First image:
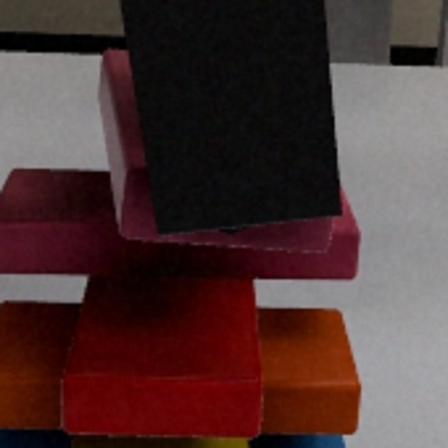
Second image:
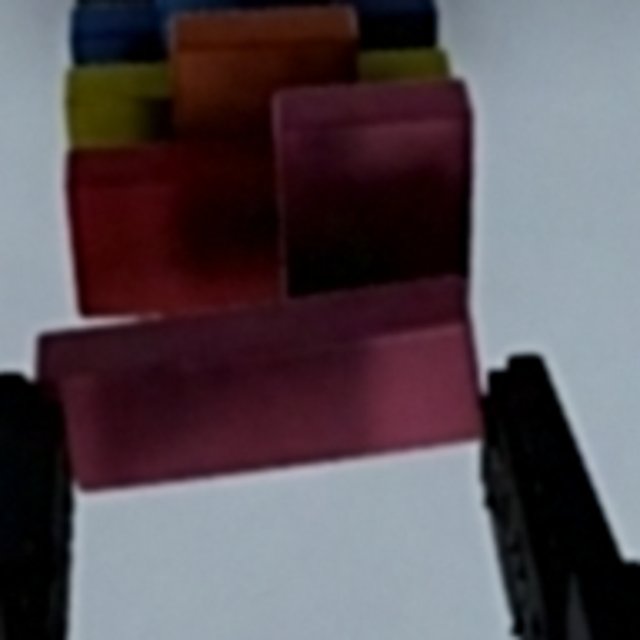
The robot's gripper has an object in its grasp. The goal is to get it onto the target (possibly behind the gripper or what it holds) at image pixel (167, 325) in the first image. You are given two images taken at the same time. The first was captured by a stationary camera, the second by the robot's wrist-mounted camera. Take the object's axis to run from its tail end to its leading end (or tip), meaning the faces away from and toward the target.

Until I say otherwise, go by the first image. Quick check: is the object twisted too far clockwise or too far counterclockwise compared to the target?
counterclockwise

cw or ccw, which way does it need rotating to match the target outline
cw

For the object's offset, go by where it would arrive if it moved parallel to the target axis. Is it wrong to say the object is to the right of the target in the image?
No

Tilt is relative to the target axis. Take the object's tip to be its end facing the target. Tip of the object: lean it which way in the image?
Right

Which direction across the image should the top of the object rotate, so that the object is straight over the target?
Left

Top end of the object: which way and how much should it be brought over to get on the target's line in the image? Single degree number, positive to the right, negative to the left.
-6°

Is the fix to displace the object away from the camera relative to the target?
No

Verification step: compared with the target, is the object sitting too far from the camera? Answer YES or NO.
YES
